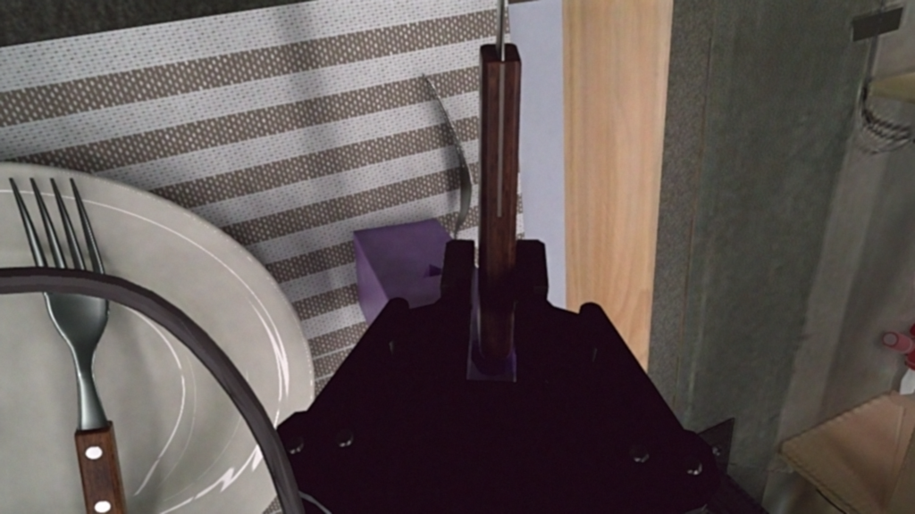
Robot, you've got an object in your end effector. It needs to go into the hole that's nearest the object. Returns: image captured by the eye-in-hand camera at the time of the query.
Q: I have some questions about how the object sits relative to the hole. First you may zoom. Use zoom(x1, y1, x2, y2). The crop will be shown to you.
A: zoom(380, 190, 600, 410)
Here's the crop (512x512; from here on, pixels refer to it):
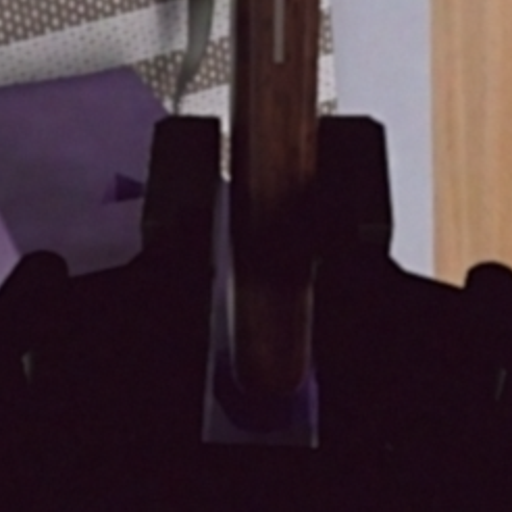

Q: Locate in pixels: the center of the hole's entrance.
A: [264, 384]

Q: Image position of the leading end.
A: [266, 365]

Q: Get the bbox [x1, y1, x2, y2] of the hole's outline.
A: [197, 340, 332, 433]

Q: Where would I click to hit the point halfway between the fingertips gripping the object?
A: [268, 140]

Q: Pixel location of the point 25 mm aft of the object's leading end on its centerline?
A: [270, 225]

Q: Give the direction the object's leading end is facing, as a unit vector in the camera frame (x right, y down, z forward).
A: [0.02, 0.80, 0.60]

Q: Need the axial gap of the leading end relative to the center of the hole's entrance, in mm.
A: 3.4

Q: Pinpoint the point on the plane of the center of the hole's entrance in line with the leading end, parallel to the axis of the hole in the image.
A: [266, 386]

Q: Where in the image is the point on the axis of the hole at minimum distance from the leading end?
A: [264, 364]

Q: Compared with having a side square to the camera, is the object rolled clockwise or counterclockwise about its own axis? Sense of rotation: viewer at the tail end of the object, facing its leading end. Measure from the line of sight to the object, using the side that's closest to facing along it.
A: counterclockwise

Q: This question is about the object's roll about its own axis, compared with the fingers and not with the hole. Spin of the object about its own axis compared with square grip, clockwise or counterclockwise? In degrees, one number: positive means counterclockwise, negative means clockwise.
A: +5

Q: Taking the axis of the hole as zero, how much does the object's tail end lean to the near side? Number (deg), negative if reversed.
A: +11

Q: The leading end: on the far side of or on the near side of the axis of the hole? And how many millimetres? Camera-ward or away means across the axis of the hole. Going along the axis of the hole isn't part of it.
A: 0.3 mm to the near side

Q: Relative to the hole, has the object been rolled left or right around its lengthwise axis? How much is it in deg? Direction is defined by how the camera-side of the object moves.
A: 19 degrees left

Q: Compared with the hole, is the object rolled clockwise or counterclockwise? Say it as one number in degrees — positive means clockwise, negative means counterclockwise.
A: +19
